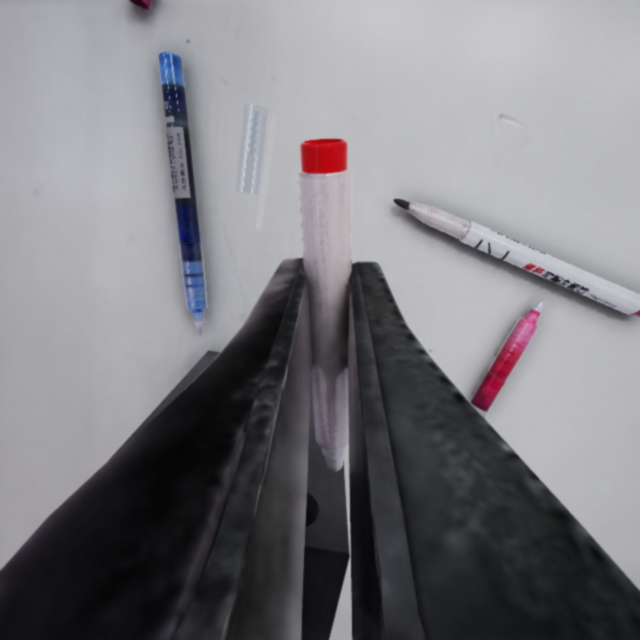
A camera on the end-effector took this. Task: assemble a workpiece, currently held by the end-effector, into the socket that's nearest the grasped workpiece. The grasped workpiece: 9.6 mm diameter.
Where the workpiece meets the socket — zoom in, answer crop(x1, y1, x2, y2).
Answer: crop(160, 320, 430, 590)
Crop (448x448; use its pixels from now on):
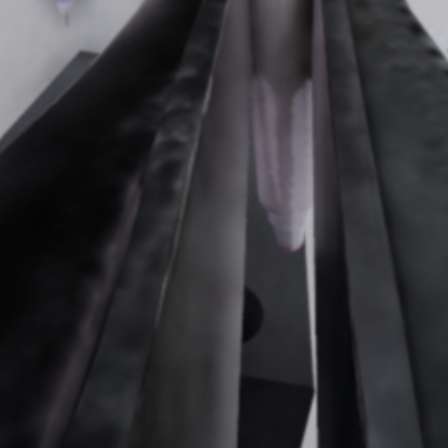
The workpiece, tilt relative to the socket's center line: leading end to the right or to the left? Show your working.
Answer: Leading end at (289, 243)
30 mm back along its center line: (284, 110)
If it were straight, that would be at (324, 83)
The difference has a component of 34.4 px to the left
At about 6.61 px/mm, that's 34.4 / 6.61 = 5.2 mm
Its tail end leans asin(5.2 / 30) = 10° that way, so its leading end points to the right
=> right
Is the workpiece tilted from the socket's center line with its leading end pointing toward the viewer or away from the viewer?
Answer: away
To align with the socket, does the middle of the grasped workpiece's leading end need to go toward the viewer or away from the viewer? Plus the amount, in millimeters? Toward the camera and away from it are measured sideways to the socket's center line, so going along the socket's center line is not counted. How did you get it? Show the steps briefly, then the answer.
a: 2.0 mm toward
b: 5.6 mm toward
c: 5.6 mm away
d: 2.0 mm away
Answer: Leading end at (289, 243), socket at (218, 309)
Gap along the axis ≈ 11.4 mm
Pushed straight in, it lands at (277, 298)
Its miss has a component of 23.9 px away from the viewer
Scale that way ≈ 4.25 px/mm
Offset = 23.9 / 4.25 = 5.6 mm
=> b
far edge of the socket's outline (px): (226, 278)
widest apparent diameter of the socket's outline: 92 px
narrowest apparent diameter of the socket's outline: 69 px
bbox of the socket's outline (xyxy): [172, 276, 263, 346]
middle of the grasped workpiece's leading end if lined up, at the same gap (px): (229, 252)
